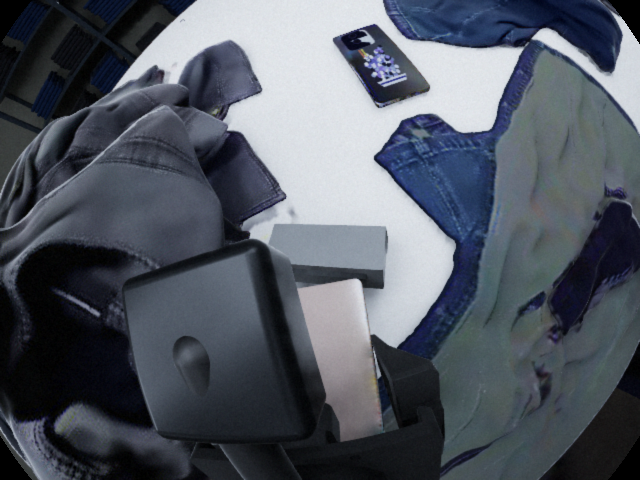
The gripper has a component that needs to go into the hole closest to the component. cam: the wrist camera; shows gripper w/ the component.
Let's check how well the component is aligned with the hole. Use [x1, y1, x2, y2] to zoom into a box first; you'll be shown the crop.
[230, 240, 430, 440]
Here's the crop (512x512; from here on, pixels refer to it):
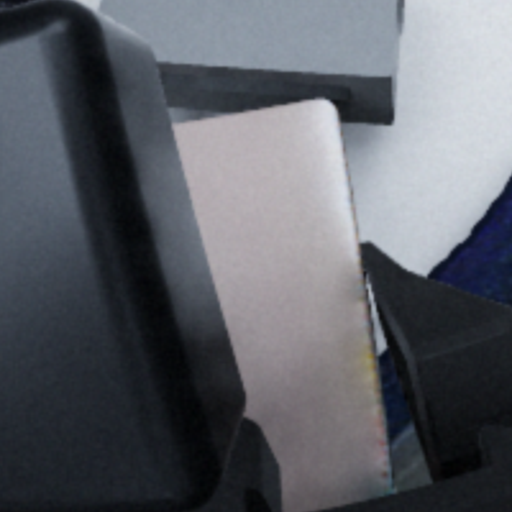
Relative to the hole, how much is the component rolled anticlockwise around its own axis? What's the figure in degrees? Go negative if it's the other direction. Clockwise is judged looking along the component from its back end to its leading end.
0
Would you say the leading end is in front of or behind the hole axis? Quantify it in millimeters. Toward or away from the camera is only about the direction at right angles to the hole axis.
Hard to tell from this view: probably between 8.0 mm in front and 2.0 mm behind. I'd look again from closer, or from another side.
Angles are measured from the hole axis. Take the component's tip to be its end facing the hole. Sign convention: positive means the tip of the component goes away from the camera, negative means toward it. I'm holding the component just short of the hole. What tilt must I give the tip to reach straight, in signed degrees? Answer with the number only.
-6
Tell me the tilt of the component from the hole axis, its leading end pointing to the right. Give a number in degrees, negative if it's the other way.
-15
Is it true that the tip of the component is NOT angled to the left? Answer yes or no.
no
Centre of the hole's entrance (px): x=240, y=85
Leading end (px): x=226, y=119
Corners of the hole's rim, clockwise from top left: x=132, y=70, x=350, y=86, x=352, y=100, x=144, y=84
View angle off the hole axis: 69°
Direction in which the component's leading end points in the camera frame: [-0.09, -0.83, 0.55]
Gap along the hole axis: 12.5 mm
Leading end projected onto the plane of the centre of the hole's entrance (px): x=233, y=82
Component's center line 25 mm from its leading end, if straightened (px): x=211, y=196
